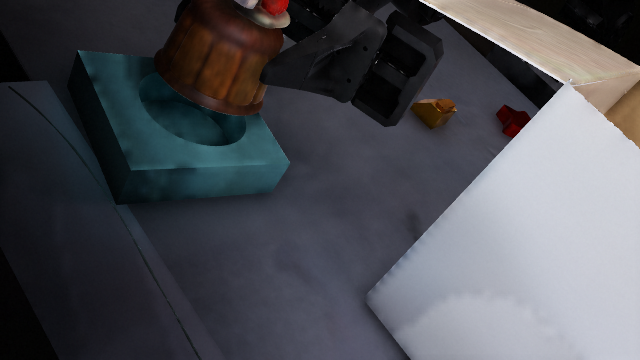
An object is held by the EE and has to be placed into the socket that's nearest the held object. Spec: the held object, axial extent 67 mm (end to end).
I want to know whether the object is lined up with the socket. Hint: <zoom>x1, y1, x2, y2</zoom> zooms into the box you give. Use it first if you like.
<zoom>90, 0, 350, 260</zoom>
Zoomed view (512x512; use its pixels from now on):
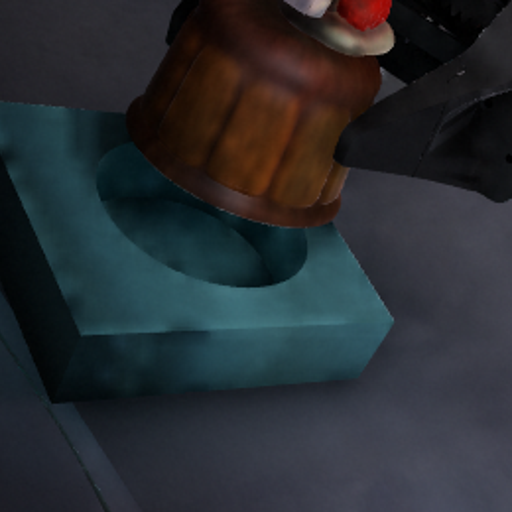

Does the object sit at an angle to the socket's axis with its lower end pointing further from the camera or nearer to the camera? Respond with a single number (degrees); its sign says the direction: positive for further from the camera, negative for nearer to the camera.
-8.2

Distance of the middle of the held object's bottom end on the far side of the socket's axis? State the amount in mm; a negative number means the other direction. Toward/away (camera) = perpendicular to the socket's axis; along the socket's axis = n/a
-4.9

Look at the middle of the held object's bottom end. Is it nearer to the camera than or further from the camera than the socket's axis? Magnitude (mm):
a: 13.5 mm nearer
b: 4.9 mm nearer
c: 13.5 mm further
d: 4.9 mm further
b
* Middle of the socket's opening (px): (205, 211)
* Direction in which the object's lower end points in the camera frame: [-0.47, 0.75, 0.46]
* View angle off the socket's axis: 54.9 degrees
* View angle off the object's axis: 65.7 degrees
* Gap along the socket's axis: 22.1 mm
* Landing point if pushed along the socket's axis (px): (206, 221)
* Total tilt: 8.2 degrees
